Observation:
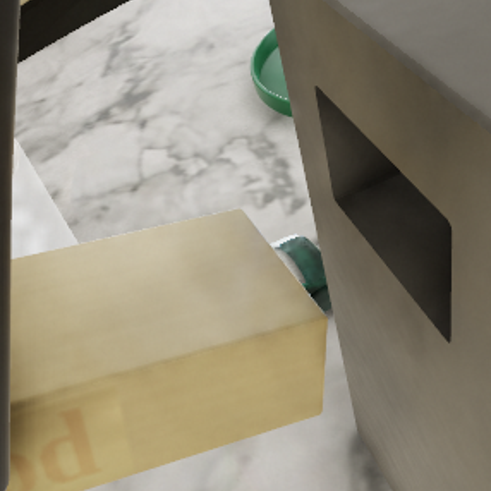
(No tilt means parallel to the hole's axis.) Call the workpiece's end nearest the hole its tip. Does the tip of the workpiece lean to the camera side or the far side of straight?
It leans to the far side, by 11°.
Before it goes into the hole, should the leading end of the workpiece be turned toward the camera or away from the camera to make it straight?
toward
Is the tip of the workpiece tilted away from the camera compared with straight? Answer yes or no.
yes
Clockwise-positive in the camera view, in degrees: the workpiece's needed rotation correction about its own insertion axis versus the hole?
7°
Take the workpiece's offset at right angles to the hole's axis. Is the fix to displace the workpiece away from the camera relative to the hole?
No
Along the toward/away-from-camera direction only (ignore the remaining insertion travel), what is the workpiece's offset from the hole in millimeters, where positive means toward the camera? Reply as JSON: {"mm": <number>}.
{"mm": -8.4}
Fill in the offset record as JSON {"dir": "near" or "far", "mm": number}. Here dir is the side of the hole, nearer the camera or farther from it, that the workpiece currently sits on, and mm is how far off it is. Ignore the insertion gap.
{"dir": "far", "mm": 8.4}
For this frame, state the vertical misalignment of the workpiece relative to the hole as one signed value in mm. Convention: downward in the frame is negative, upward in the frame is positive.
-5.4 mm
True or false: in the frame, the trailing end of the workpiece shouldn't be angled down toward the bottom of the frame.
False
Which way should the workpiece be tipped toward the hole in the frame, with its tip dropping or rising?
rising
